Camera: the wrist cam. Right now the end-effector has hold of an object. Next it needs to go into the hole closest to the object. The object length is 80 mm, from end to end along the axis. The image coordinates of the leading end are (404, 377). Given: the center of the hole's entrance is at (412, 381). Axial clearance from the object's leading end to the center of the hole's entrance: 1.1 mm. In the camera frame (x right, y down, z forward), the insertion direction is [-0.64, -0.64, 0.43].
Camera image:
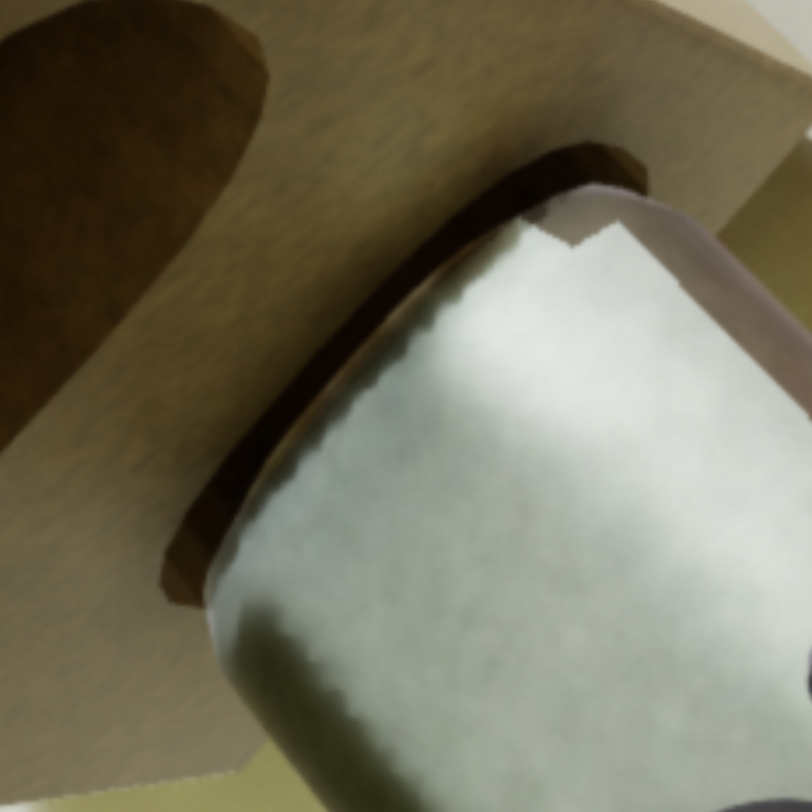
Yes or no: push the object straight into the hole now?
No. Move the object 4.3 mm to the far side. Then slide it straight in.
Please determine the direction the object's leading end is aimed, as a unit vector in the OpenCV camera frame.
[-0.65, -0.63, 0.43]
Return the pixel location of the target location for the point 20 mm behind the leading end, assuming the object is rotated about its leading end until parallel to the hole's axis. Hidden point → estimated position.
(580, 580)
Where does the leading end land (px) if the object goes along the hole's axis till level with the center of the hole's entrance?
(395, 366)
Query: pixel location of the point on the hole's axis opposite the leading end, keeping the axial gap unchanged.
(421, 392)
